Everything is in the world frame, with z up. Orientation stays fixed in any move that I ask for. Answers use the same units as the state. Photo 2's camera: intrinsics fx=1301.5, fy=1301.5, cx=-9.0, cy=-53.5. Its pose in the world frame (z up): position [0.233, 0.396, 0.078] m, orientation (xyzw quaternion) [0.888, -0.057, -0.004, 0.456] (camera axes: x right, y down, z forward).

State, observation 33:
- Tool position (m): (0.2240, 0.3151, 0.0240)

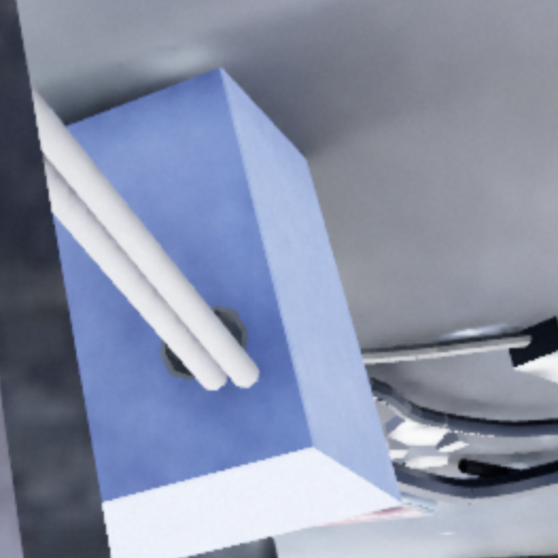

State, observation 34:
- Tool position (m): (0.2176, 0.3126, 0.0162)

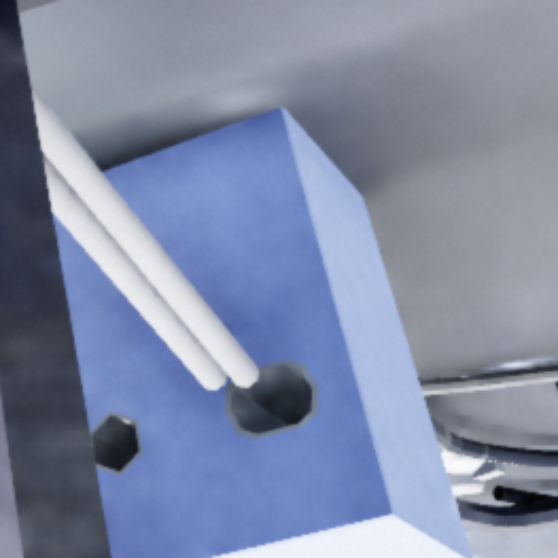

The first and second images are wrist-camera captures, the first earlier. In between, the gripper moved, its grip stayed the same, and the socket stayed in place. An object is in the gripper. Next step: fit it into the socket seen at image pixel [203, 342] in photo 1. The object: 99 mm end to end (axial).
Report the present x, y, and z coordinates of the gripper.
(0.2176, 0.3126, 0.0162)
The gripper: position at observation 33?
(0.2240, 0.3151, 0.0240)
